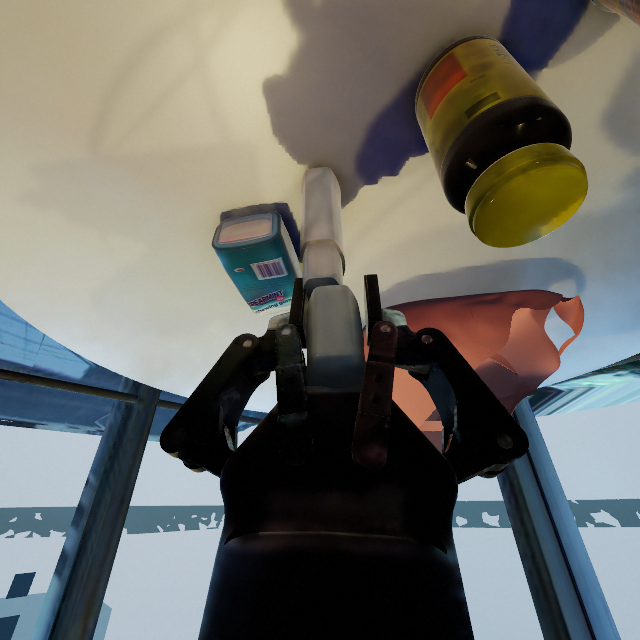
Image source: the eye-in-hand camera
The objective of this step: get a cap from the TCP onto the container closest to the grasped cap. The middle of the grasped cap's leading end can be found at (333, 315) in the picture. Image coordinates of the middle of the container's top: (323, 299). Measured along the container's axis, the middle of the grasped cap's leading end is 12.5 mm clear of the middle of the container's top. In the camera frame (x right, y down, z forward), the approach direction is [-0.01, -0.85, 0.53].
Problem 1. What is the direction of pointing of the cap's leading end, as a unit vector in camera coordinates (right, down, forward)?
[-0.01, -0.75, 0.67]
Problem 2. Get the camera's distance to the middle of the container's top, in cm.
17.8 cm
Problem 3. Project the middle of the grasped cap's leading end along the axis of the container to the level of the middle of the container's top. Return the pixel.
(332, 297)
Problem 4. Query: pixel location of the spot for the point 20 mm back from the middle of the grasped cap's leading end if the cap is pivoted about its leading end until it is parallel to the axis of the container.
(334, 347)
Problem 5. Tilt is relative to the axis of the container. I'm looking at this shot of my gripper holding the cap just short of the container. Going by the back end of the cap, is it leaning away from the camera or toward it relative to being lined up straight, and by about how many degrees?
Toward the camera, 10°
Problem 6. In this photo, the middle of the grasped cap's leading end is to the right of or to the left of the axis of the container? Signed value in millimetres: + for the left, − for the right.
-5.4
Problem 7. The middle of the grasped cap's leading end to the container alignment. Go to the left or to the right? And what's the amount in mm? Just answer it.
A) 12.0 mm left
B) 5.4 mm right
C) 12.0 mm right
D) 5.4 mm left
D
